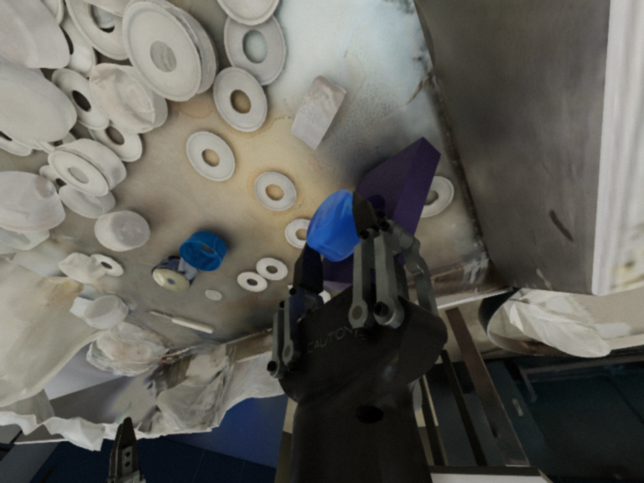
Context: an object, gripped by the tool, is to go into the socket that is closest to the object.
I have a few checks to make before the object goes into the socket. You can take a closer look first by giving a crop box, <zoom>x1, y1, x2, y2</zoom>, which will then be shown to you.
<zoom>290, 160, 420, 290</zoom>
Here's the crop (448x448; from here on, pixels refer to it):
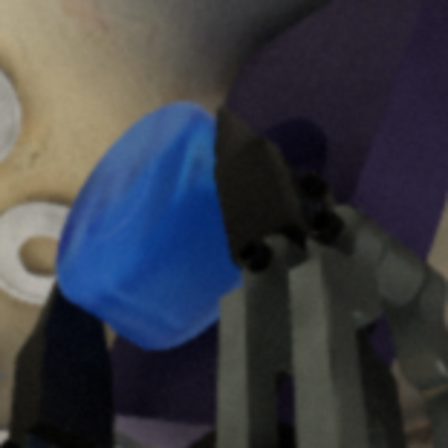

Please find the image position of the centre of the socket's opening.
(238, 217)

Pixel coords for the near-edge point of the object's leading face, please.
(248, 286)

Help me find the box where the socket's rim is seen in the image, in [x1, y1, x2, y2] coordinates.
[164, 117, 326, 320]

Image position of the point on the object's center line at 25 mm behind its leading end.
(119, 195)

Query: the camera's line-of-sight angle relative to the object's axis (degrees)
60°

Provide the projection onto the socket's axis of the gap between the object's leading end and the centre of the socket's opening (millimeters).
5.5 mm

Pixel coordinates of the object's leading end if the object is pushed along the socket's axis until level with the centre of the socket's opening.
(211, 257)

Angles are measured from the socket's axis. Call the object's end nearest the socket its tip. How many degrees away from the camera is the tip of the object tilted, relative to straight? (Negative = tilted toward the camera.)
8°

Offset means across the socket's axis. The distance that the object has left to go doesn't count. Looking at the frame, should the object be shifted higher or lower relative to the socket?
Higher
